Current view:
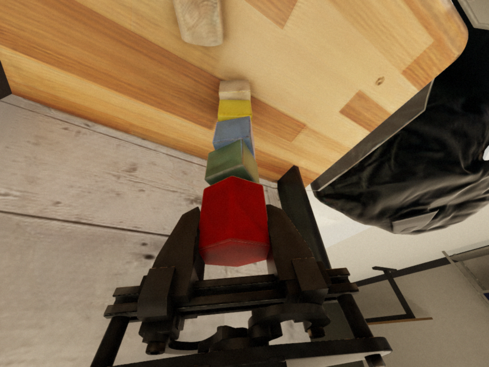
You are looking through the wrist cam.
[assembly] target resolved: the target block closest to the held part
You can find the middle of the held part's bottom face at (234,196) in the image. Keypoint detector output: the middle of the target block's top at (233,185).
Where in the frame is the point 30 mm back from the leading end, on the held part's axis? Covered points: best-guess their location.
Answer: (236,239)
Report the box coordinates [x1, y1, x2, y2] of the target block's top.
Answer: [203, 163, 261, 202]
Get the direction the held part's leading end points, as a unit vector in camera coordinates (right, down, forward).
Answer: [-0.07, -0.76, 0.65]
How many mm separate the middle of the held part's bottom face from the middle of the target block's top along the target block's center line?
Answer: 7.5 mm
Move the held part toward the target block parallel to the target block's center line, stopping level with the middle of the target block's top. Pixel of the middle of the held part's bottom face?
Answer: (234,187)
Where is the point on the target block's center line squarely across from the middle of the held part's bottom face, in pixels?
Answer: (233,193)
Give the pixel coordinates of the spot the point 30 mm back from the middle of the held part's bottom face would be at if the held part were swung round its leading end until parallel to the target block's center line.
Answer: (236,238)
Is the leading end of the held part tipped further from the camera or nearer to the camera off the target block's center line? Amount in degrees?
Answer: nearer, 1°
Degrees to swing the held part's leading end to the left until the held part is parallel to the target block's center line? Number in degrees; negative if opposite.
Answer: 0
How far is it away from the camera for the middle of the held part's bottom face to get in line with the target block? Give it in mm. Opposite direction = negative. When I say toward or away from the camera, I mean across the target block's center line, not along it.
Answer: -2.8
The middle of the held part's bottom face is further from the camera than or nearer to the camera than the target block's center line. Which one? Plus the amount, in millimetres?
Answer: further, 2.8 mm
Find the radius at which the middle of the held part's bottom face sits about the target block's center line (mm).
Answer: 2.8 mm
